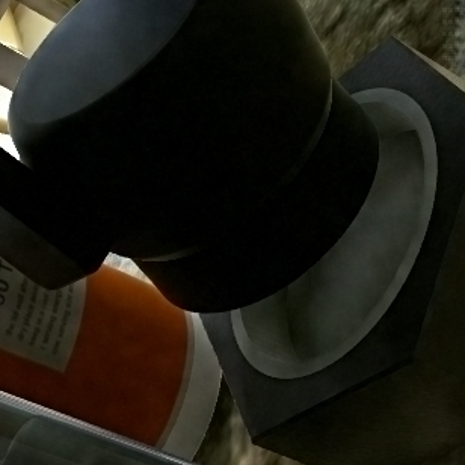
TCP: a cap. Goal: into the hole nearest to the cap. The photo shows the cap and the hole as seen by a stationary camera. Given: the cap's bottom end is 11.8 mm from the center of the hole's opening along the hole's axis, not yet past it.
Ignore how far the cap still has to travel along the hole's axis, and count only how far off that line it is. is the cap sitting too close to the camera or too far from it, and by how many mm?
too far from the camera, 3.3 mm
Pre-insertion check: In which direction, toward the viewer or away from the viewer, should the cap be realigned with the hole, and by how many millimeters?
Toward the viewer, 3.3 mm
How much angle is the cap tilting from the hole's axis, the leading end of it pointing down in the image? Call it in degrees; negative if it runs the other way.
17
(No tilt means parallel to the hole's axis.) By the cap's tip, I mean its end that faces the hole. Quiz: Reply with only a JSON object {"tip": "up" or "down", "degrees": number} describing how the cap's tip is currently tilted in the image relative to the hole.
{"tip": "down", "degrees": 17}
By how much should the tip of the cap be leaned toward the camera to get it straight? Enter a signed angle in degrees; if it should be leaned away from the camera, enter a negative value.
7°
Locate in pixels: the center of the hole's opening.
[323, 227]
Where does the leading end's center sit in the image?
[261, 199]
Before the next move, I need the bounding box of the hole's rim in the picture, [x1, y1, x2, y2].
[238, 102, 423, 361]
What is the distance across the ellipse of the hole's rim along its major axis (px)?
280
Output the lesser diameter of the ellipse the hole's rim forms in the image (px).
152
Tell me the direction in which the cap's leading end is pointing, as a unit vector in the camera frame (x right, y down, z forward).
[0.60, 0.65, 0.46]
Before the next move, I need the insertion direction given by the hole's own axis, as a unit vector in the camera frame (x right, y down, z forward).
[0.81, 0.43, 0.39]
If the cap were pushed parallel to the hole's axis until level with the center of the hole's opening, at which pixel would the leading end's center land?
[313, 226]
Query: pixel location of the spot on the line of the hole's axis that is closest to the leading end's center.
[271, 200]
